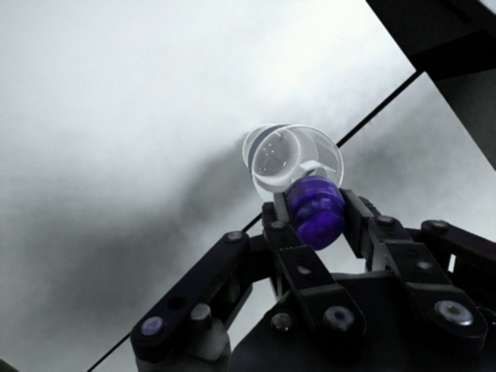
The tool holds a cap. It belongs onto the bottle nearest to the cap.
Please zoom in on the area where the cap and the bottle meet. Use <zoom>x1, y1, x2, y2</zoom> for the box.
<zoom>270, 110, 400, 240</zoom>
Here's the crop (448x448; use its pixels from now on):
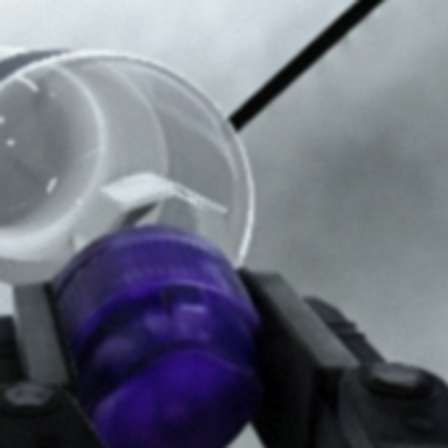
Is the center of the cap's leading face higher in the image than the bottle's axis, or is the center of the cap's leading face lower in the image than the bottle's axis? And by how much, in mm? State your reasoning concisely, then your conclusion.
Leading end at (142, 310), bottle at (169, 260)
Gap along the axis ≈ 15.0 mm
Pushed straight on, it lands at (119, 288)
Its miss has a component of 26.9 px toward the bottom of the picture
Scale that way ≈ 5.43 px/mm
Offset = 26.9 / 5.43 = 5.0 mm
Final answer: 5.0 mm lower
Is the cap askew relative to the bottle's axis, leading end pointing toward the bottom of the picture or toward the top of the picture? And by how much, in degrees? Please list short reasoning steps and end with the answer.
Leading end at (142, 310)
20 mm back along its center line: (167, 382)
If it were straight, that would be at (181, 346)
The difference has a component of 38.3 px toward the bottom of the picture
At about 6.53 px/mm, that's 38.3 / 6.53 = 5.9 mm
Its back end leans asin(5.9 / 20) = 17° that way, so its leading end points toward the top of the picture
Final answer: 17° up
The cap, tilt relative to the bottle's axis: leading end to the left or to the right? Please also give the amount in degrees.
4° right
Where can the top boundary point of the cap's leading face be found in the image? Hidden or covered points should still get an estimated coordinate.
(153, 222)
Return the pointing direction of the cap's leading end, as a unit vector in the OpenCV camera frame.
[0.01, -0.49, 0.87]
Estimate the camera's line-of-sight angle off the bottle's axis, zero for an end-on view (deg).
22
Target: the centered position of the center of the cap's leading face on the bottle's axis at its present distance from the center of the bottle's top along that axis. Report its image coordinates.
(197, 280)
